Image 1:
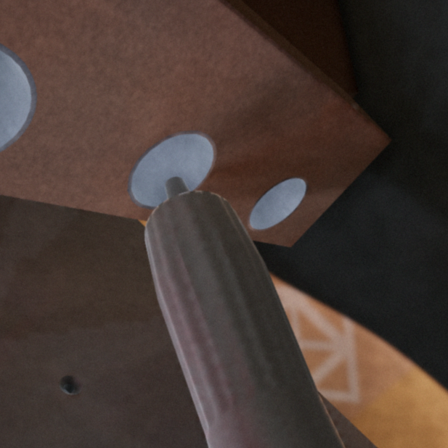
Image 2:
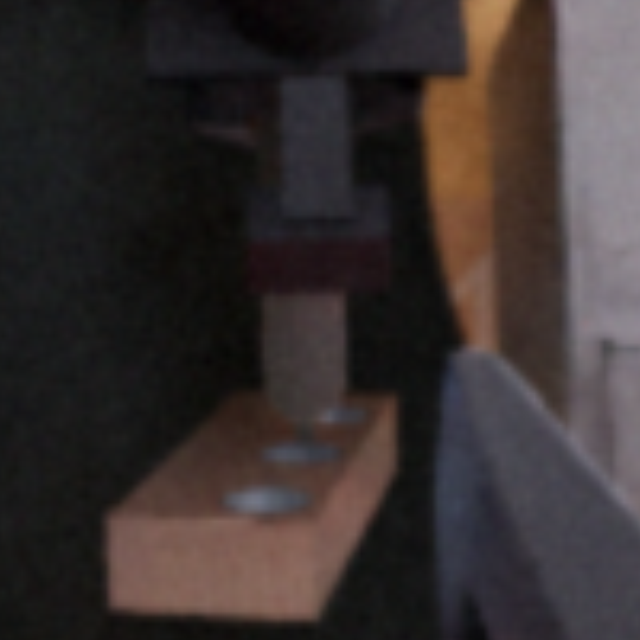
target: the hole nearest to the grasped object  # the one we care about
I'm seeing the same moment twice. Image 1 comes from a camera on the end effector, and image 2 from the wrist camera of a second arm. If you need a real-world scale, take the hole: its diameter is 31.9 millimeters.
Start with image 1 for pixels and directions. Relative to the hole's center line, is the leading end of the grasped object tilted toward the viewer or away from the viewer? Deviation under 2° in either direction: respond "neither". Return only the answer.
Away
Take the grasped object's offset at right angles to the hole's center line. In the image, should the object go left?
No
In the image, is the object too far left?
Yes
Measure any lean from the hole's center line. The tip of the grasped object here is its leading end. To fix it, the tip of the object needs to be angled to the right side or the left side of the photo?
It needs to be angled to the left side.
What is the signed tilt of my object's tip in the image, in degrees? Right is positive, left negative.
11°
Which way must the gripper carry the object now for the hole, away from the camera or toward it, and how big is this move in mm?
Away from the camera, 0.9 mm.
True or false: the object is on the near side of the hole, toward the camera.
True
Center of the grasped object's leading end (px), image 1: (175, 185)
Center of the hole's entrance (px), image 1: (173, 171)
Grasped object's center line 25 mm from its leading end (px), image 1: (194, 235)
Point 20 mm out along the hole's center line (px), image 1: (205, 213)
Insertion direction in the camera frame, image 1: [-0.59, -0.76, 0.28]
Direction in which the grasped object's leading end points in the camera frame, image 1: [-0.36, -0.77, 0.53]
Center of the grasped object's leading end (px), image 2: (305, 442)
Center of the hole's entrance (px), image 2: (302, 453)
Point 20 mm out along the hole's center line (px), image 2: (301, 406)
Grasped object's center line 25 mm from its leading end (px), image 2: (304, 390)
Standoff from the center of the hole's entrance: 0.0052 m
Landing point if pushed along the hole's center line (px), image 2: (305, 454)
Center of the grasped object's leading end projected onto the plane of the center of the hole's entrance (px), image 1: (167, 174)
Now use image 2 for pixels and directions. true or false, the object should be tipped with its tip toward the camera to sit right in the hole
true
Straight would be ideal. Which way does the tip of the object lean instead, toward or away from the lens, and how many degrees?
Away from the lens, 20°
